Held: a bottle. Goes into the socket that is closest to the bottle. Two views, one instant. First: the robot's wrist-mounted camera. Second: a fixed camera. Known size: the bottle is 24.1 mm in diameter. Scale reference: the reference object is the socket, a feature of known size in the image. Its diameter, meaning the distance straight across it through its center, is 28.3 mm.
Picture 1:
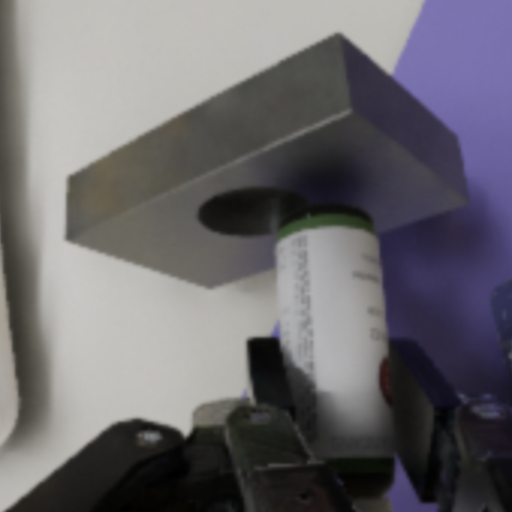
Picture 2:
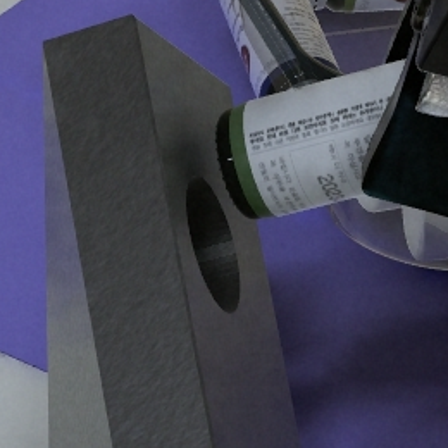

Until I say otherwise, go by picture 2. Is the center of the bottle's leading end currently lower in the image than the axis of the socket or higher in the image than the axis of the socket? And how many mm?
14.0 mm higher
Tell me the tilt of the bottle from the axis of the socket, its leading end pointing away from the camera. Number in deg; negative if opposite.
+1
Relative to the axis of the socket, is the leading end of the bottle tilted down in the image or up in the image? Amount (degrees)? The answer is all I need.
1° up
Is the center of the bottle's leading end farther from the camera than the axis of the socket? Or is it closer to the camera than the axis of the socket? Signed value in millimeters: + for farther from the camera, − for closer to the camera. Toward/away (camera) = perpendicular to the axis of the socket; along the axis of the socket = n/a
+10.2
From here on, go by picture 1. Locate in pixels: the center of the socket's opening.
[254, 213]
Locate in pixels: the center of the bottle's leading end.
[324, 220]
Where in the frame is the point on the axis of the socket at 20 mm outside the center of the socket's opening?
[259, 290]
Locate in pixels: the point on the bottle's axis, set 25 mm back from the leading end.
[332, 321]
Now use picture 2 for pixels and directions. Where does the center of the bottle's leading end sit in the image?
[232, 166]
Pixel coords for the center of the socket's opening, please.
[213, 244]
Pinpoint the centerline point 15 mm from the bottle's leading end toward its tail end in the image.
[302, 148]
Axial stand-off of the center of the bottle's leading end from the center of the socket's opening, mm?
5.2 mm
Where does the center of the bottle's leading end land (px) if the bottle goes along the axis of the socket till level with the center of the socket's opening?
[209, 173]
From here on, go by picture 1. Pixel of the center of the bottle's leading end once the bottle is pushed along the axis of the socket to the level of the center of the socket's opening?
[322, 200]
